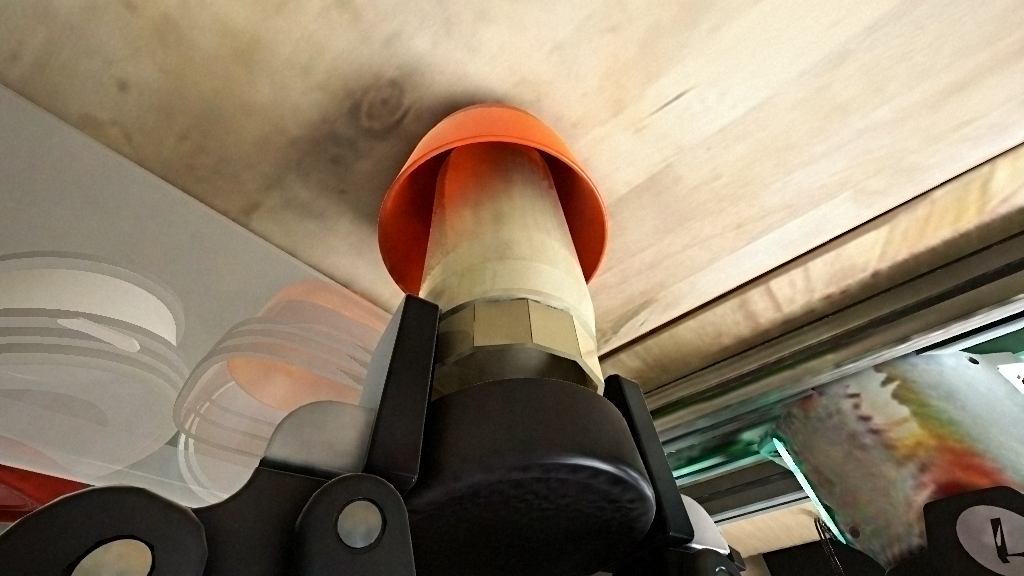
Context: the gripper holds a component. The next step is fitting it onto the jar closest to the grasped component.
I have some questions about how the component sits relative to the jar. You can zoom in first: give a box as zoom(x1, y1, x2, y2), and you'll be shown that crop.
zoom(360, 220, 710, 570)
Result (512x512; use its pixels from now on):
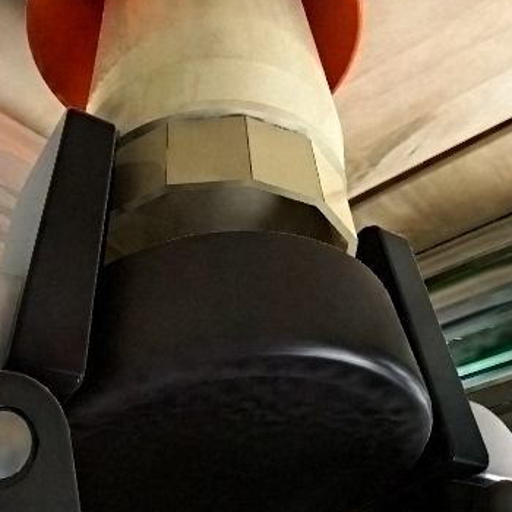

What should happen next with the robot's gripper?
Tilt the component's rear end 3° left and 7° away from the camera, pivoting on its leading end. Then slide it straight on.

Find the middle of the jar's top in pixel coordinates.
(217, 272)

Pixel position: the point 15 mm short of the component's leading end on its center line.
(231, 469)

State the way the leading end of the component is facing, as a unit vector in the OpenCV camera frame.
[-0.10, -0.57, 0.82]

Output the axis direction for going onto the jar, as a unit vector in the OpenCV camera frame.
[-0.05, -0.66, 0.75]

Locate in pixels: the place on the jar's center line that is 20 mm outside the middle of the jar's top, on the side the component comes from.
(224, 411)

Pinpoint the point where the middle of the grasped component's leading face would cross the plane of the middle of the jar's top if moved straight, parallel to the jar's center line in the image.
(215, 274)

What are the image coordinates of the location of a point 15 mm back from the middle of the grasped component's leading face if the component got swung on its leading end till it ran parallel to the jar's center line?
(224, 476)
